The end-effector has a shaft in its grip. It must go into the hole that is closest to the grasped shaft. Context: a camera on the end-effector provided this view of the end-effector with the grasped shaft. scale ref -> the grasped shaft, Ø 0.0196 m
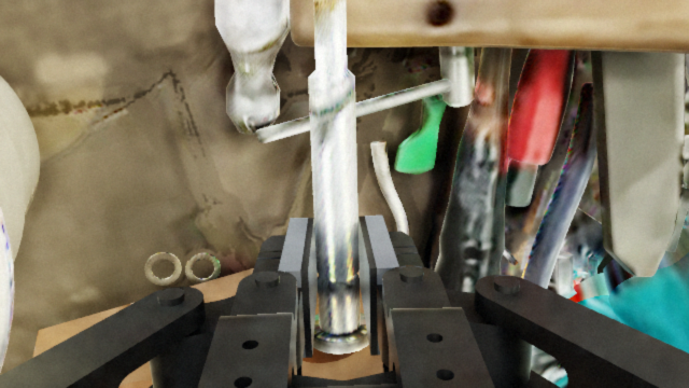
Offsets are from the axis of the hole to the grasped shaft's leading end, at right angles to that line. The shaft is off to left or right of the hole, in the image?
Right
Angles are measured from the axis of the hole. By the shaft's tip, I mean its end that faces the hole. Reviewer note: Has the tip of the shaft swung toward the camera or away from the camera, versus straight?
The tip has swung 2° toward the camera.
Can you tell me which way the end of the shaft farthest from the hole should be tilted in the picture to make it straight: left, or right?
Left
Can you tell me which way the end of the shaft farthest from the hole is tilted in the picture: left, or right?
Right
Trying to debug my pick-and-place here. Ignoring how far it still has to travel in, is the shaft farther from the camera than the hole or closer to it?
Closer
